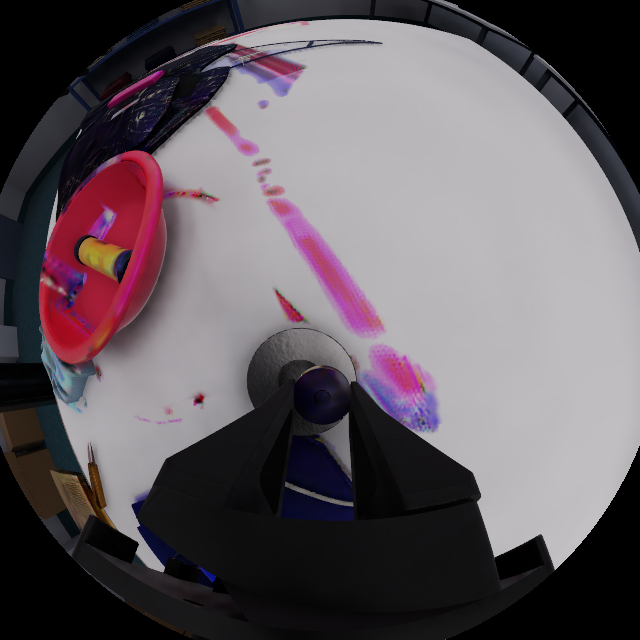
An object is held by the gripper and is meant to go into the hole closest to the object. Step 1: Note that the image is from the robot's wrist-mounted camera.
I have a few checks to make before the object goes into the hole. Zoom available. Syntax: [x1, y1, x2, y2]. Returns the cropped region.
[260, 290, 430, 460]
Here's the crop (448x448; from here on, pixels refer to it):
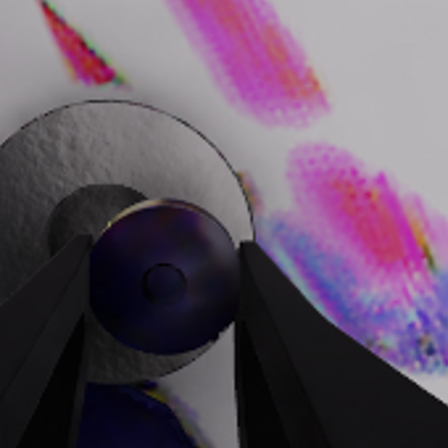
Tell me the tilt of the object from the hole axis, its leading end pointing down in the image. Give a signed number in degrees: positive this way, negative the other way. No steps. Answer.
-3
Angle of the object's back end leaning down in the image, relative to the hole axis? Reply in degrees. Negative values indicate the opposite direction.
3
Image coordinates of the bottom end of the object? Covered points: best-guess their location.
(165, 268)
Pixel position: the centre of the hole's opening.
(106, 248)
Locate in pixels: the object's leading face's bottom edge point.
(165, 335)
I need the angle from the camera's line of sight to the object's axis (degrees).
15°
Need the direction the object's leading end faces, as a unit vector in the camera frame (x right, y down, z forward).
[0.03, 0.04, 1.00]
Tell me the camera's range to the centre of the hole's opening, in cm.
13.6 cm
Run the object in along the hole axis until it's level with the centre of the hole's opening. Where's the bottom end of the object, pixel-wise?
(166, 254)
